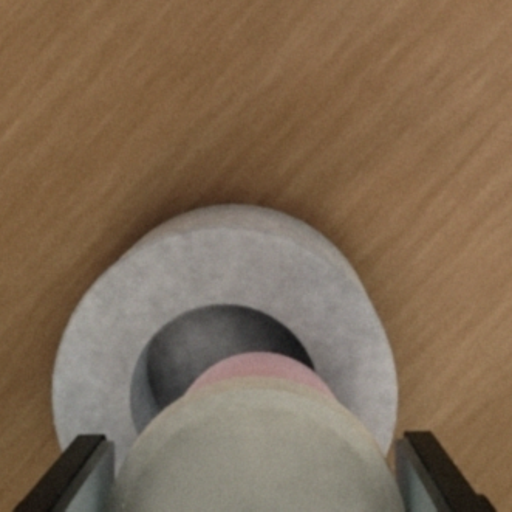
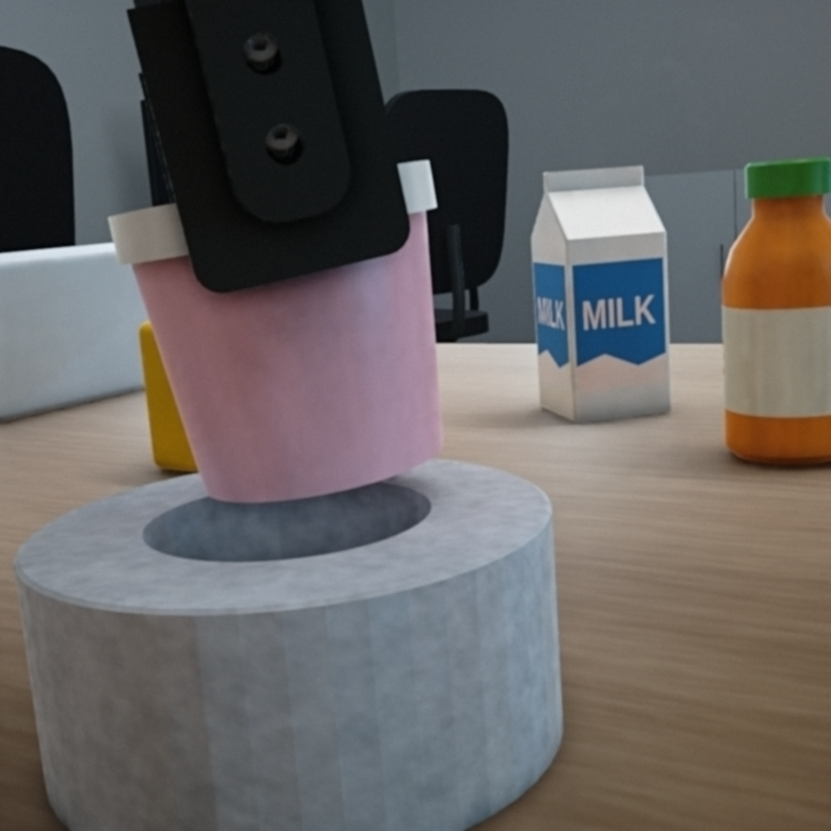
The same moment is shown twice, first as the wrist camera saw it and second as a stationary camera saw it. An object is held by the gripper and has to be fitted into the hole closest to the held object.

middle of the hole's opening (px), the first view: [224, 398]
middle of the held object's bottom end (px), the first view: [259, 440]
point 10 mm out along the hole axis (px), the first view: [221, 415]
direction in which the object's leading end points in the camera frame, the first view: [-0.01, 0.06, 1.00]
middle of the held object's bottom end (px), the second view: [324, 464]
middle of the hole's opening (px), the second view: [288, 516]
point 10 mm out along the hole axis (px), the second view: [283, 460]
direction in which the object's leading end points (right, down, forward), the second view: [0.17, 0.97, 0.19]
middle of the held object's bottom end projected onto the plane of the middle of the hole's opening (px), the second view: [327, 497]
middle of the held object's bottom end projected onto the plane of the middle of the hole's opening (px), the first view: [259, 428]
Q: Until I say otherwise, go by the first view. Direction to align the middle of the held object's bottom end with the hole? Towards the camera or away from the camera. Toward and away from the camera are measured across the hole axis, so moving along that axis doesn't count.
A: towards
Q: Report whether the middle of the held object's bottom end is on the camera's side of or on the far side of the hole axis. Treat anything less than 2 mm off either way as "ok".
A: far side
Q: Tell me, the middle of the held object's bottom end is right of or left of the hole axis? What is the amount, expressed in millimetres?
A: right, 10.2 mm
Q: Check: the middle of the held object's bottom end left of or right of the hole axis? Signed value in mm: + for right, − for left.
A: 10.2
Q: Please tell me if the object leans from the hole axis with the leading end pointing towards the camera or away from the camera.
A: away
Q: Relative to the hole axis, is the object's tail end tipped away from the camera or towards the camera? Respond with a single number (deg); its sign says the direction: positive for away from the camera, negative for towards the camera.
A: -6
